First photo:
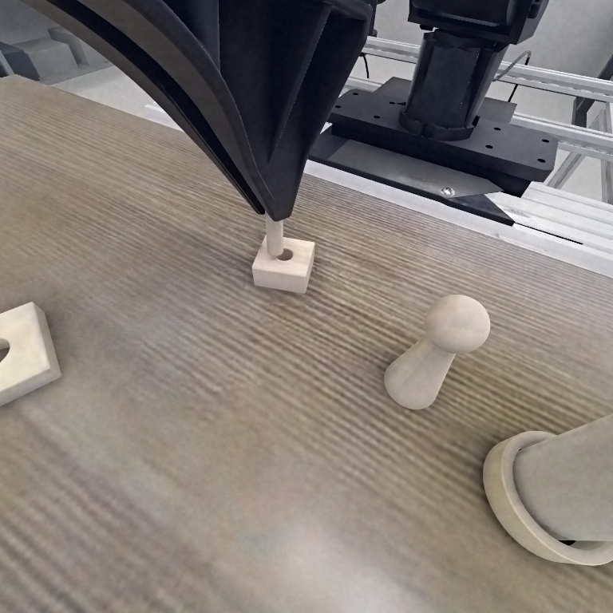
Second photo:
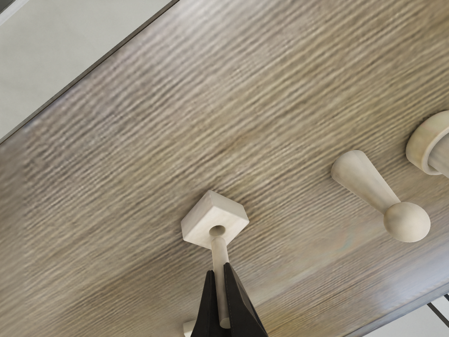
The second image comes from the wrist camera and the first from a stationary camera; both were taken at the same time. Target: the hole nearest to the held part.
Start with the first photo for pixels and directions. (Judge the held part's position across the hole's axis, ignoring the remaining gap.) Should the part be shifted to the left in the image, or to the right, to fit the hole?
It should be shifted to the right.
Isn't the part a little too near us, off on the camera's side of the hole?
Yes
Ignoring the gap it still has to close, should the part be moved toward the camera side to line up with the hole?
No
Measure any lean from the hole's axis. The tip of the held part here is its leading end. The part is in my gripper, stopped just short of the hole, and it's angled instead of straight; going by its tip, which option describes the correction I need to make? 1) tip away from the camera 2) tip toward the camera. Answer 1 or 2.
1
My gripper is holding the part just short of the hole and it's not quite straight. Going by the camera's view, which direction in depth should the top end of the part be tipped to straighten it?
Toward the camera
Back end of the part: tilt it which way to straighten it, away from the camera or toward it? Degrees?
Toward the camera, 7°
